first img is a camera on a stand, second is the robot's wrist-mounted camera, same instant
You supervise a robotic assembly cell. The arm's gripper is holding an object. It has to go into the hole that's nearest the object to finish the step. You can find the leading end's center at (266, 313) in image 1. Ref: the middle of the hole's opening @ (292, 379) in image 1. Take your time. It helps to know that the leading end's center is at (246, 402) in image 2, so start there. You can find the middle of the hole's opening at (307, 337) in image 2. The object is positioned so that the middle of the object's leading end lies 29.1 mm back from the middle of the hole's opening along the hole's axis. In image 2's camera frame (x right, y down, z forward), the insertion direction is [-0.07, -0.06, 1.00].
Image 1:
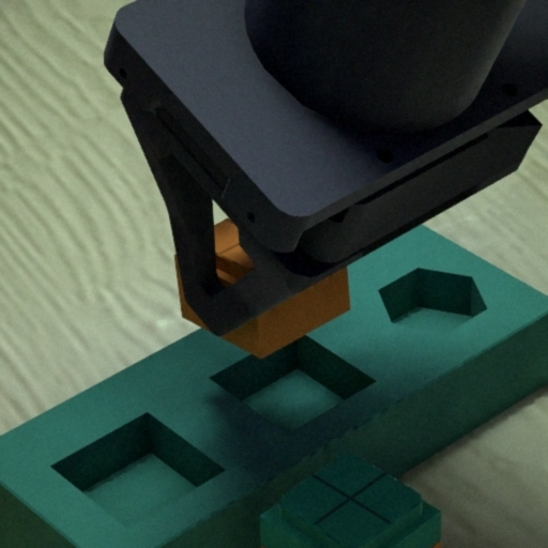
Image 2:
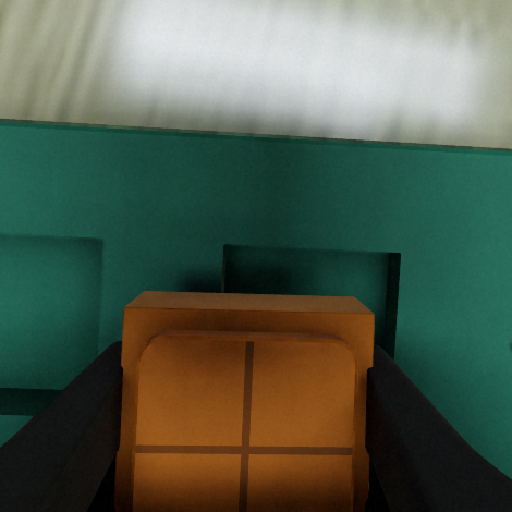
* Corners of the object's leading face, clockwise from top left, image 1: (181, 317), (270, 270), (351, 309), (261, 359)
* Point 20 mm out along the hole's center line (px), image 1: (290, 321)
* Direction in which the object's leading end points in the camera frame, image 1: [0.09, 0.86, 0.50]
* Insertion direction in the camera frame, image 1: [0.03, 0.82, 0.58]
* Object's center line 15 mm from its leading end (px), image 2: (245, 429)
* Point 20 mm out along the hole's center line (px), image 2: (313, 370)
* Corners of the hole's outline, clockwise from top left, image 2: (223, 244), (401, 252), (389, 427), (213, 421)
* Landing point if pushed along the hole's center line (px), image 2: (250, 346)
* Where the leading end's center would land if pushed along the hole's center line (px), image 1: (269, 399)
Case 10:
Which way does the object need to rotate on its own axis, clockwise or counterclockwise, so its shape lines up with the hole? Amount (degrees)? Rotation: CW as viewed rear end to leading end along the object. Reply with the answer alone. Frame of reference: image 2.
1 deg clockwise
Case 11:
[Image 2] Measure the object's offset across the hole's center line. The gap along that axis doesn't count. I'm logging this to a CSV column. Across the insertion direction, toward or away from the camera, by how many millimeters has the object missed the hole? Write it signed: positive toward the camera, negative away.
-1
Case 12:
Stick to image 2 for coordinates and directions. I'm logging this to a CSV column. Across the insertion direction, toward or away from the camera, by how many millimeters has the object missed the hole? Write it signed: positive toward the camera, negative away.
-1
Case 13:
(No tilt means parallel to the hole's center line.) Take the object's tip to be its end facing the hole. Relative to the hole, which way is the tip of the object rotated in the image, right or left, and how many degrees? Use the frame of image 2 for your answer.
Left, 2 degrees
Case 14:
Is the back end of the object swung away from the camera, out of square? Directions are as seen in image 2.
No
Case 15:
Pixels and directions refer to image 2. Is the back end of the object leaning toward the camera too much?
Yes
